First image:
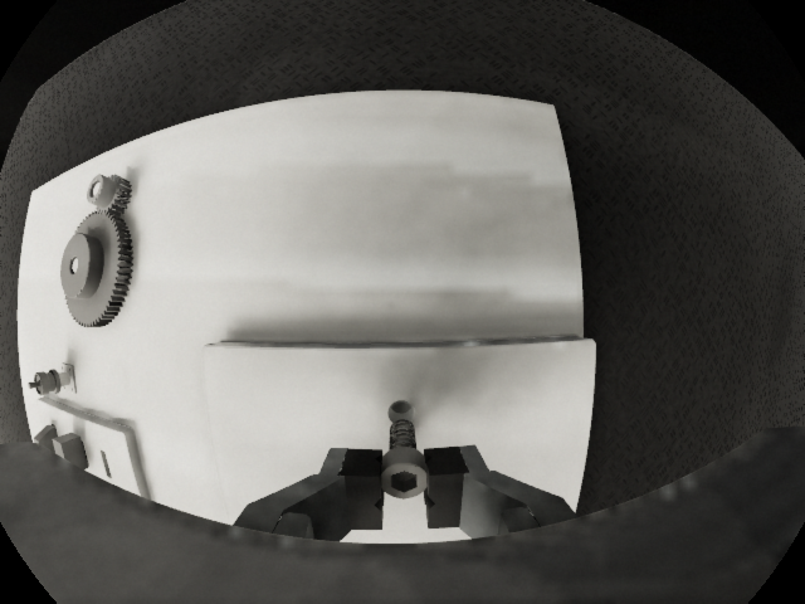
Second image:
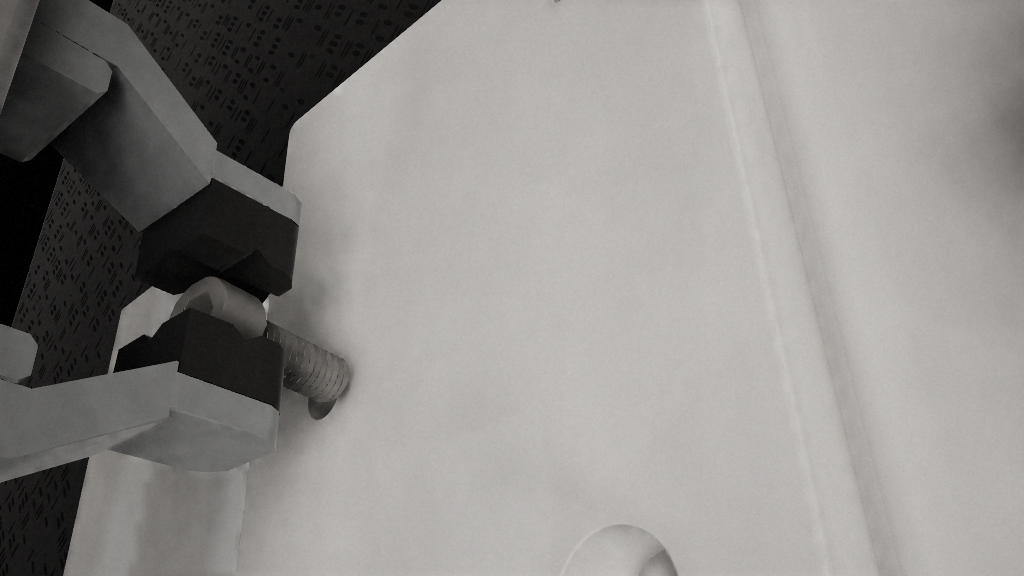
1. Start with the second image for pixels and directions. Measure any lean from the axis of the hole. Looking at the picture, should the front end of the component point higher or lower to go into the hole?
higher
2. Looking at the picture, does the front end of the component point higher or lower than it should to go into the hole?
lower
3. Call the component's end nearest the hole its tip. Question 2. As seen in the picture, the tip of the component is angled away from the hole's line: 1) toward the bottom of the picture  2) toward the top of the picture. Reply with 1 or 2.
1
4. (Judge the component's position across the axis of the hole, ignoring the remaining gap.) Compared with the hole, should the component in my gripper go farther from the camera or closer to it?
It should go farther from the camera.
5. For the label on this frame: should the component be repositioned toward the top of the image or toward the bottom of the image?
Bottom
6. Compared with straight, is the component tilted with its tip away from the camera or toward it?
It's tilted with its tip away from the camera.
